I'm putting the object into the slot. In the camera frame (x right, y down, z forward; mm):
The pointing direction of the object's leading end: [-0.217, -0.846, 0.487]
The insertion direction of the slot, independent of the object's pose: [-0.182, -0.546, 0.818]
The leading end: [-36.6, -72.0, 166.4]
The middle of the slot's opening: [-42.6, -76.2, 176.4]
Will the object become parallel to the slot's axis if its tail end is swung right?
no
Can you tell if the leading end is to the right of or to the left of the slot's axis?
right
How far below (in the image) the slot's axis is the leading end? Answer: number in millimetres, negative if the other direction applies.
-2.0
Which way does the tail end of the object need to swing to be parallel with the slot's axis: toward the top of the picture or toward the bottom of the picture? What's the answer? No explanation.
up
